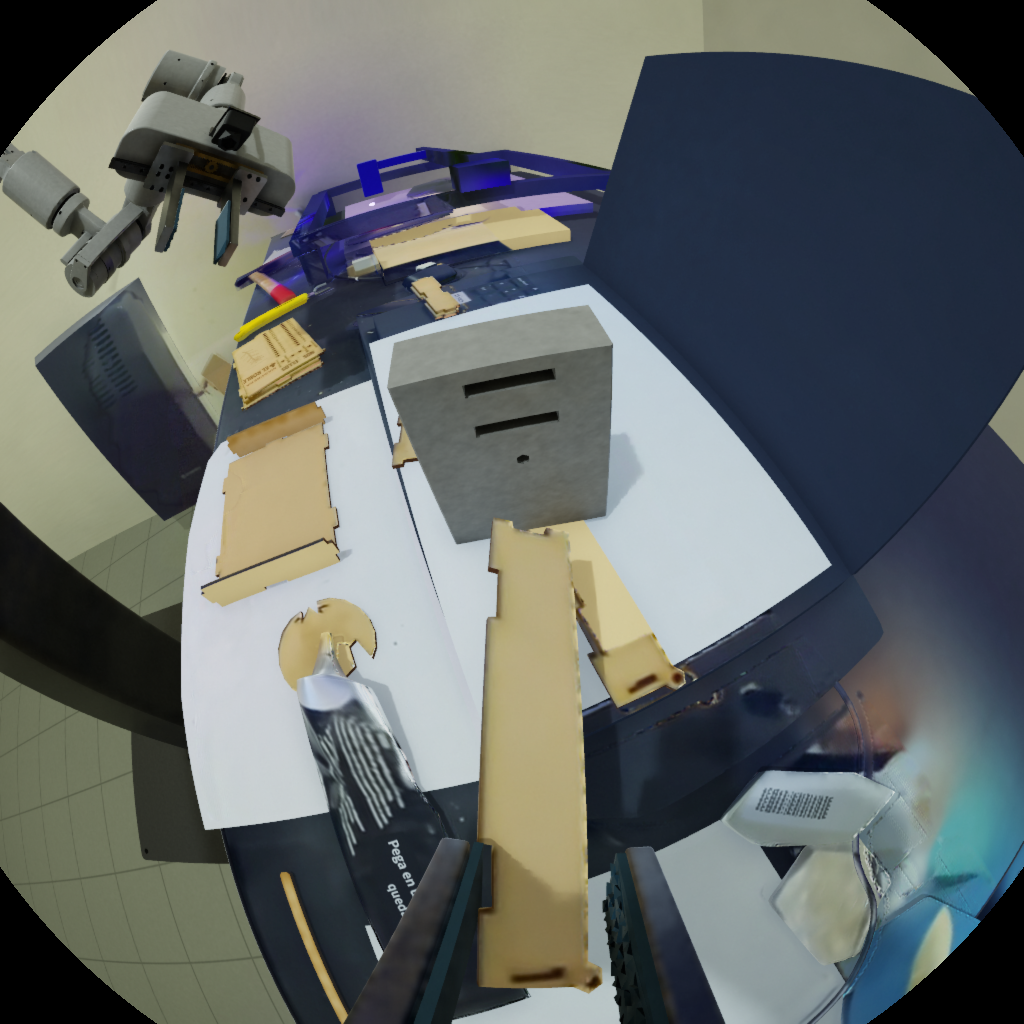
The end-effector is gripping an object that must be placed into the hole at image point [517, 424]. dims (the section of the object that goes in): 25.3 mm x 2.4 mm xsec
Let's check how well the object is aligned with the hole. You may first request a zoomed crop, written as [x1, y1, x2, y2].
[270, 310, 830, 870]
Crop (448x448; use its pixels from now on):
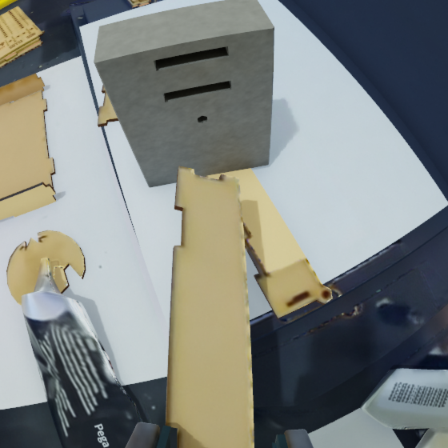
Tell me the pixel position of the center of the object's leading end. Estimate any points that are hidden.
(208, 173)
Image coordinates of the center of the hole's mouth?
(197, 91)
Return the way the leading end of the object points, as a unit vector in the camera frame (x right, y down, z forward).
[0.02, -0.75, 0.66]
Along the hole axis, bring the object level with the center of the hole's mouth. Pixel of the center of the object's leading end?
(199, 123)
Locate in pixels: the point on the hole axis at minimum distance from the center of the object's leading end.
(208, 141)
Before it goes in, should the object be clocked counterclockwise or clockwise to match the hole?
counterclockwise
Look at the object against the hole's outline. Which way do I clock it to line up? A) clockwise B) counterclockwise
B
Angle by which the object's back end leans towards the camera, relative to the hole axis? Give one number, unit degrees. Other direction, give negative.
6
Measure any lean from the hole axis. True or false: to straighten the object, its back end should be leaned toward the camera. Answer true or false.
false
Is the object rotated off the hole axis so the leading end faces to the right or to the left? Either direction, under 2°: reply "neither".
Right
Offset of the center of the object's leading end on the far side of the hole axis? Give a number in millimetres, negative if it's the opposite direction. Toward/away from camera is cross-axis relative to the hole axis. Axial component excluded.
19.2
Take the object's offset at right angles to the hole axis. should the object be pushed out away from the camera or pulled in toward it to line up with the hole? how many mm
pulled in toward the camera, 19.2 mm
